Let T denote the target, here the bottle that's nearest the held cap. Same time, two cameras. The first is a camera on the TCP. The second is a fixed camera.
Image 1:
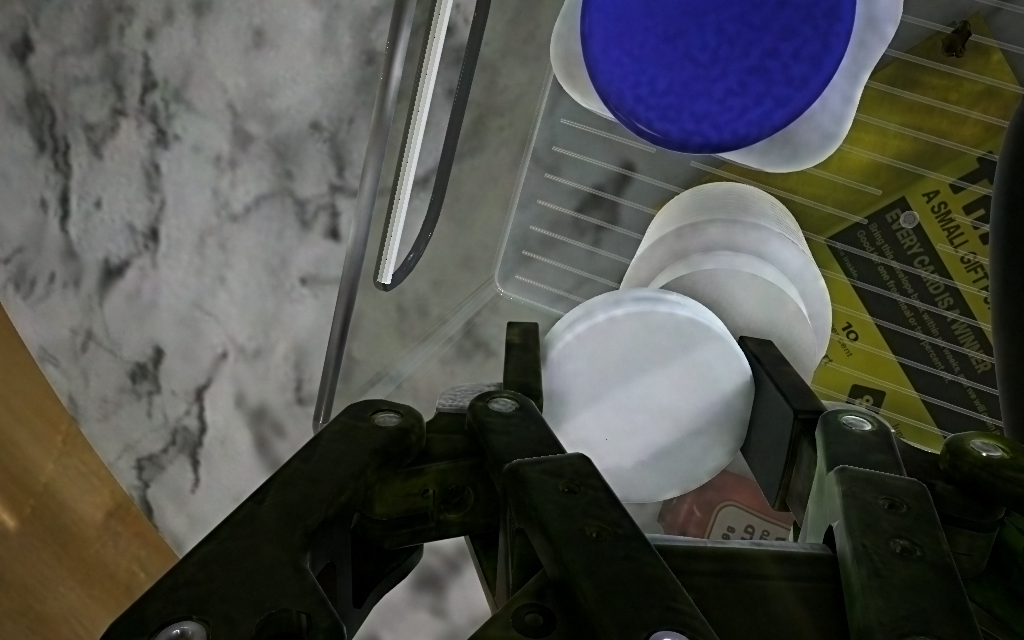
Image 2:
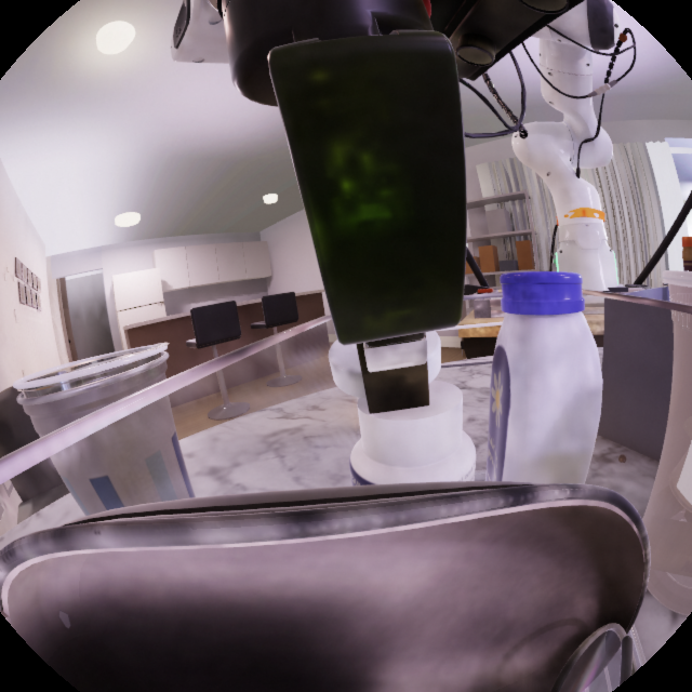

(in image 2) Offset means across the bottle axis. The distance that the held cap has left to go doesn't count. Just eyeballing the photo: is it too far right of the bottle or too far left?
It's too far left.

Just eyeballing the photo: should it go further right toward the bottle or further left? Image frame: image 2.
It should go further right.

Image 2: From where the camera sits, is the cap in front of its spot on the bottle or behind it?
behind

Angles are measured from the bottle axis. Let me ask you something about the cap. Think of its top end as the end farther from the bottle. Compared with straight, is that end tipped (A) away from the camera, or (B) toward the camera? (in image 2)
B

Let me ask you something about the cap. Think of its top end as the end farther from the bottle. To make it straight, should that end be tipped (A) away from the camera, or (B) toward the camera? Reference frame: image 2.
A
